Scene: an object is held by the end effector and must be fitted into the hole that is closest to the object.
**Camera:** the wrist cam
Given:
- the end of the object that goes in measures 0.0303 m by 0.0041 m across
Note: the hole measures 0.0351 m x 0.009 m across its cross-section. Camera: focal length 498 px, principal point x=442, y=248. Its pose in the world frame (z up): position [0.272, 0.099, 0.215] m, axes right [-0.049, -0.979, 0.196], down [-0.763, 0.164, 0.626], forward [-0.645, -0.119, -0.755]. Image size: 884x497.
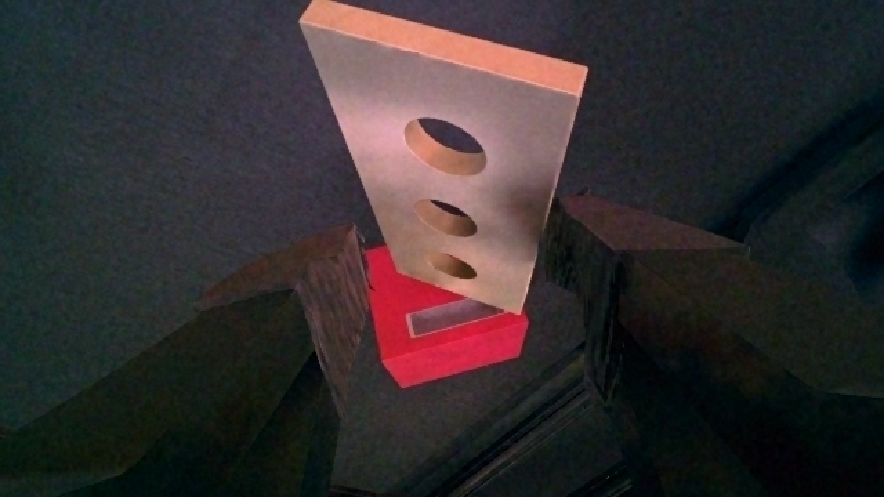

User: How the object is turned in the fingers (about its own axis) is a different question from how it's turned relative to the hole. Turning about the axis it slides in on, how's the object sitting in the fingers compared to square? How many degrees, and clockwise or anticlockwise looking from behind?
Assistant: 25 degrees clockwise

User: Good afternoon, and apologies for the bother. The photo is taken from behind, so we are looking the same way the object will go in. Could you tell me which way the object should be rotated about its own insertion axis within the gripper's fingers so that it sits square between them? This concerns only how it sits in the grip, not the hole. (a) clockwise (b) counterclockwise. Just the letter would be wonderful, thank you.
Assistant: b

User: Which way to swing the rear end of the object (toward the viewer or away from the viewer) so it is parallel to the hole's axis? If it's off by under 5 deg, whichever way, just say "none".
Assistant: none

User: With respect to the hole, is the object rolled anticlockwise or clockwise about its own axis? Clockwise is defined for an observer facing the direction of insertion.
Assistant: Clockwise

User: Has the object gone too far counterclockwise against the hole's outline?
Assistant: No

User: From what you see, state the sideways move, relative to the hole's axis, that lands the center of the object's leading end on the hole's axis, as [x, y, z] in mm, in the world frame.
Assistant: [7.2, 0.0, -17.0]

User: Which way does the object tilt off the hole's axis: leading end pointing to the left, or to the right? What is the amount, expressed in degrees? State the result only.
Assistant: Left, 1 deg

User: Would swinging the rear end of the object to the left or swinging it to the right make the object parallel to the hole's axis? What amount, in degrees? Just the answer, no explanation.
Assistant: Left, 1 deg

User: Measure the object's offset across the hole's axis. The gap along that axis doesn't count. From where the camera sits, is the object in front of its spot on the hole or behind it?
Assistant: in front

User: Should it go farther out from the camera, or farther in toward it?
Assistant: Farther out from the camera, 18 mm.

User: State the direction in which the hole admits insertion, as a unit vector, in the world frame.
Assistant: [-0.91, -0.11, -0.39]

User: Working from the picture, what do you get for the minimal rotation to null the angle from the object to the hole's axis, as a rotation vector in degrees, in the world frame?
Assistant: [0, 1, 0]
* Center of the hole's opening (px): x=457, y=313
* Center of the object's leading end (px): x=459, y=285
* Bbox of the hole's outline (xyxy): [409, 291, 505, 336]
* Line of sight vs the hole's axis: 19 deg
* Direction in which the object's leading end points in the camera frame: [0.06, 0.42, 0.91]
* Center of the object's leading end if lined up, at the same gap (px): x=443, y=218
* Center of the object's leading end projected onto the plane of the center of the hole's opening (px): x=467, y=360
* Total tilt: 1 deg
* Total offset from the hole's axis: 18 mm
